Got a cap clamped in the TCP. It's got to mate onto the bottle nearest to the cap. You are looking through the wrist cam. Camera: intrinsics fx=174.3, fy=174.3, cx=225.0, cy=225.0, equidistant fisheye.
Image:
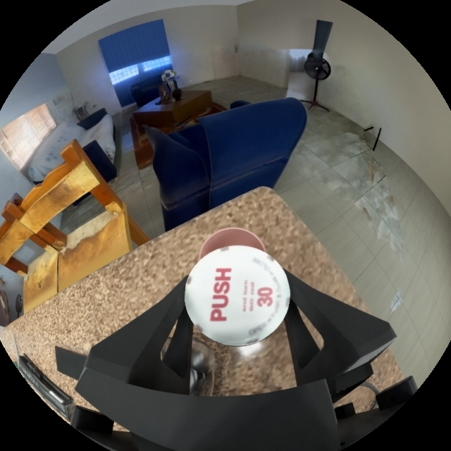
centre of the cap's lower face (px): [237, 297]
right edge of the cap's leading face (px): [286, 294]
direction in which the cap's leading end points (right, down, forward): [0.07, 0.60, 0.80]
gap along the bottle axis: 0.012 m
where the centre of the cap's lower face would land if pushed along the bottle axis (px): [237, 299]
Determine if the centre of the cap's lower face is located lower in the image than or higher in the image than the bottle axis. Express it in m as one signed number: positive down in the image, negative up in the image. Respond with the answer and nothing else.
0.031
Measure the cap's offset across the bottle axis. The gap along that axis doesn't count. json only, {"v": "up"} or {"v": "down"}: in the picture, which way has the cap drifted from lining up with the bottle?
{"v": "down"}
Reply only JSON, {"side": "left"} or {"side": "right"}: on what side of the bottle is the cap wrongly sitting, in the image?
{"side": "right"}
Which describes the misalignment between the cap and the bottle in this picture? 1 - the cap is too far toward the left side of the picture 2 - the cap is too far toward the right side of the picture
2
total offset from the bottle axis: 0.031 m
